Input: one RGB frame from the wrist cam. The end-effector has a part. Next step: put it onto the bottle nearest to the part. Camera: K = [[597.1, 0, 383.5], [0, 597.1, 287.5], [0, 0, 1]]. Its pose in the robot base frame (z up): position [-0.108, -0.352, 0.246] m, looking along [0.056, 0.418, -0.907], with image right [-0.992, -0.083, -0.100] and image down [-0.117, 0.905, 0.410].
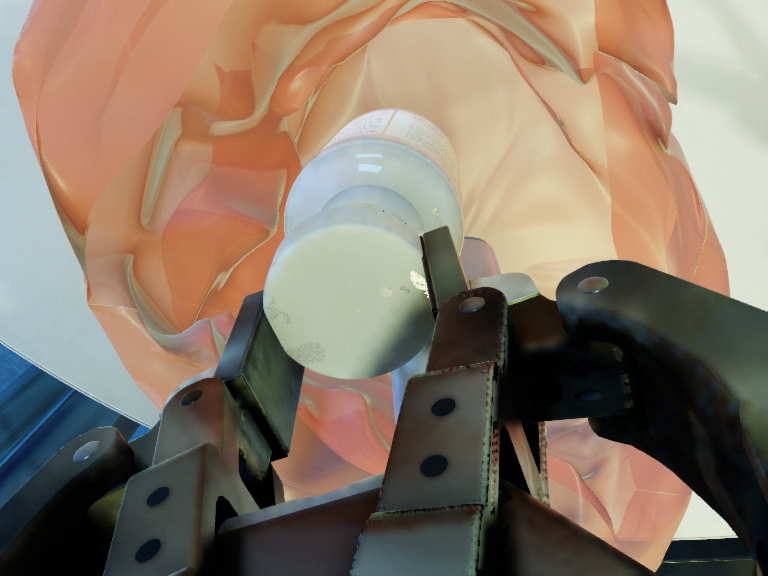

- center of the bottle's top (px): (363, 258)
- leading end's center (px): (353, 285)
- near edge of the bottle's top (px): (381, 206)
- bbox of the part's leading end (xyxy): [270, 206, 435, 354]
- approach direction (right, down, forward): [0.10, -0.41, 0.91]
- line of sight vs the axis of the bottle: 23°
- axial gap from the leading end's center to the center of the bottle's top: 21 mm
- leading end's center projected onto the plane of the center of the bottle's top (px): (364, 253)
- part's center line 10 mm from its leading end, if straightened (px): (346, 303)
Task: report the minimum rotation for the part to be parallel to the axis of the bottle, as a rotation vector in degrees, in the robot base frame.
[2, 7, 0]
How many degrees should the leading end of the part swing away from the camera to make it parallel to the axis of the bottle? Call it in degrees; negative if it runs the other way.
0
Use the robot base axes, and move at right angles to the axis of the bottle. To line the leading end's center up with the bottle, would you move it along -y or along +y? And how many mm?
2 mm +y
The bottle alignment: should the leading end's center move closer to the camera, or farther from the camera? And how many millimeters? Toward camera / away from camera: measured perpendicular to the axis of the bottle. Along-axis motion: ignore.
2 mm farther
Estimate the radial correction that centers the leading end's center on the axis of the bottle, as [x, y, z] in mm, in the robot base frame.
[0.4, 1.6, 0.0]
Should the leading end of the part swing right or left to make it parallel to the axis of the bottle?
right
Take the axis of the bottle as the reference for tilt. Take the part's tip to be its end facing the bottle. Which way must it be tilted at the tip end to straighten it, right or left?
right
